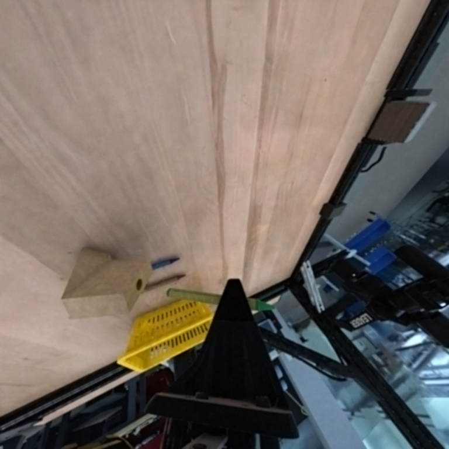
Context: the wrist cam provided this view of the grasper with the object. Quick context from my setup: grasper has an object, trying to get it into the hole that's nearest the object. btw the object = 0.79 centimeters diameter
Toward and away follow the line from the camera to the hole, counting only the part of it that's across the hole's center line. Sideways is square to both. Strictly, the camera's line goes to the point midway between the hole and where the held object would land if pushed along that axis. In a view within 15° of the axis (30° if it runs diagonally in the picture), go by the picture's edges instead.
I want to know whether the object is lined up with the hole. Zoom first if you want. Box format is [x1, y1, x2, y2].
[100, 250, 200, 350]
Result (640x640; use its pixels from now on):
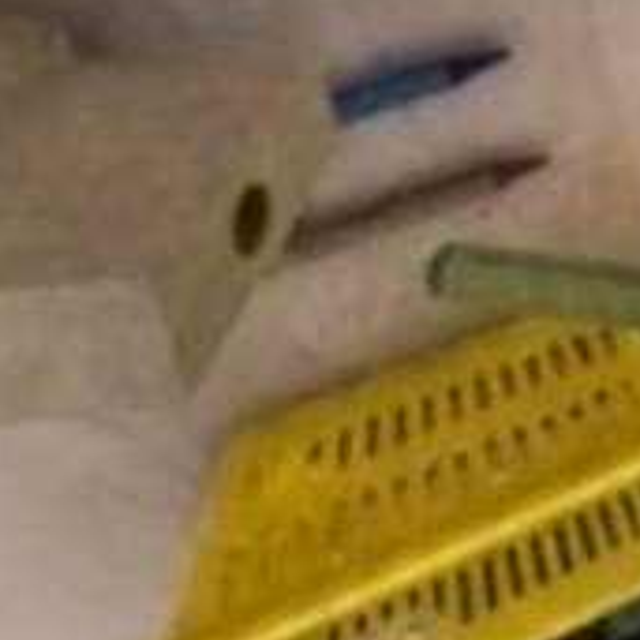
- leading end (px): (441, 270)
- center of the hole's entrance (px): (252, 219)
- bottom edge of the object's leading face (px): (435, 300)
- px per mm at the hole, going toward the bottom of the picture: 7.3
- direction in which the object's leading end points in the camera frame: [-0.96, 0.02, 0.29]
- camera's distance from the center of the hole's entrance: 17.0 cm
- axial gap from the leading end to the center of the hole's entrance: 29.1 mm
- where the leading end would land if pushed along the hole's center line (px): (229, 291)
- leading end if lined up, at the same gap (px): (453, 201)
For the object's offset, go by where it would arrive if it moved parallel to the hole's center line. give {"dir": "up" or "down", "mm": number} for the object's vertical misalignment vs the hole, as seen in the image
{"dir": "down", "mm": 9.3}
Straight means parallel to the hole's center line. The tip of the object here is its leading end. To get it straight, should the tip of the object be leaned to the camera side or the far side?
Lean it 19° to the camera side.
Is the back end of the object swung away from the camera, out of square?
No
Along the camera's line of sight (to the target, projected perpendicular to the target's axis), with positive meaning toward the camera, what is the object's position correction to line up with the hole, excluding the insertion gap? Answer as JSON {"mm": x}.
{"mm": -4.1}
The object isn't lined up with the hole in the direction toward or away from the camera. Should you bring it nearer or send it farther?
Farther
